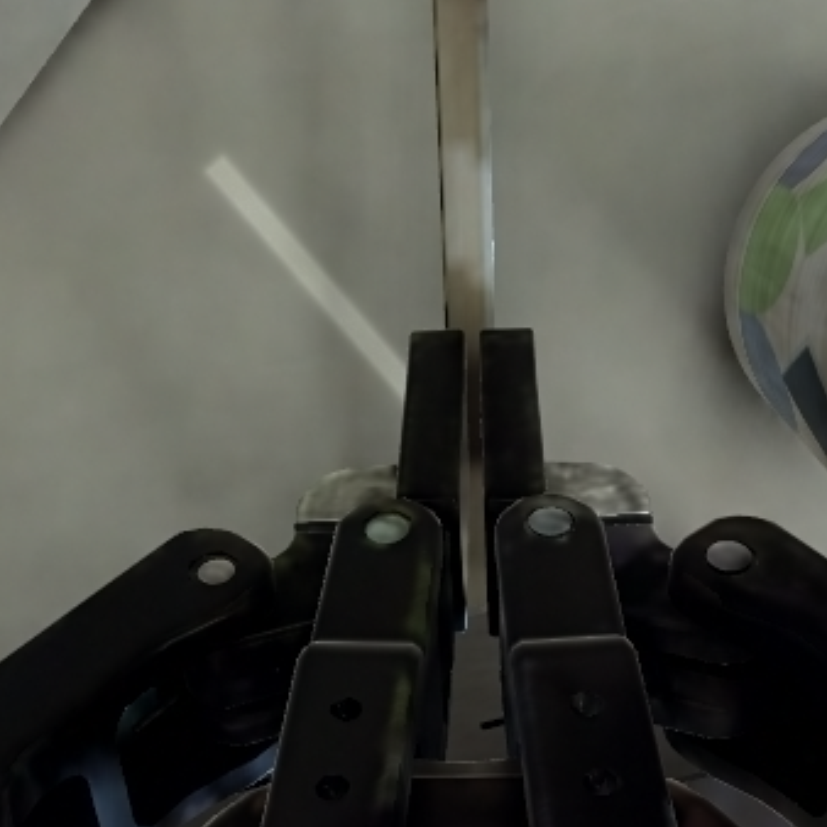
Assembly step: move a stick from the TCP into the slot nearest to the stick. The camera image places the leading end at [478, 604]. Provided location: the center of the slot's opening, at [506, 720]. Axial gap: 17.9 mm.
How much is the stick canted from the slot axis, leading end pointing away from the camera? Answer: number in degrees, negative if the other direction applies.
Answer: +6
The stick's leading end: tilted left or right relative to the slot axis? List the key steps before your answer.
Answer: Leading end at [478, 604]
50 mm back along its center line: [469, 266]
If it were straight, that would be at [411, 264]
The difference has a component of 55.1 px right
At about 7.57 px/mm, that's 55.1 / 7.57 = 7.3 mm
Its back end leans asin(7.3 / 50) = 8° that way, so its leading end points left
Answer: Left
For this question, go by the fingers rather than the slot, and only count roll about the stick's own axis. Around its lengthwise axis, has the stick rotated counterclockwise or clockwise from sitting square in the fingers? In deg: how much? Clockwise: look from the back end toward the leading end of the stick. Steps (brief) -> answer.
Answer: Across its leading end, its midline runs from [456, 608] to [500, 599]
Square in the fingers, that would run from [455, 604] to [502, 603]
So it's rolled about 22° counterclockwise
Answer: Counterclockwise, 22°
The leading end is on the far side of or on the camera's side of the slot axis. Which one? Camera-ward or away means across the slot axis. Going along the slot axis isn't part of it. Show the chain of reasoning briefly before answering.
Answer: Leading end at [478, 604], slot at [506, 720]
Gap along the axis ≈ 17.9 mm
Pushed straight in, it lands at [500, 715]
Its miss has a component of 6.5 px away from the camera
Scale that way ≈ 3.18 px/mm
Offset = 6.5 / 3.18 = 2.0 mm
Answer: Far side
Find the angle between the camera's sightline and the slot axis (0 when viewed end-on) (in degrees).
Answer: 63°
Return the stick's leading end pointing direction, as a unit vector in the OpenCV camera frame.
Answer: [0.04, 0.92, 0.39]
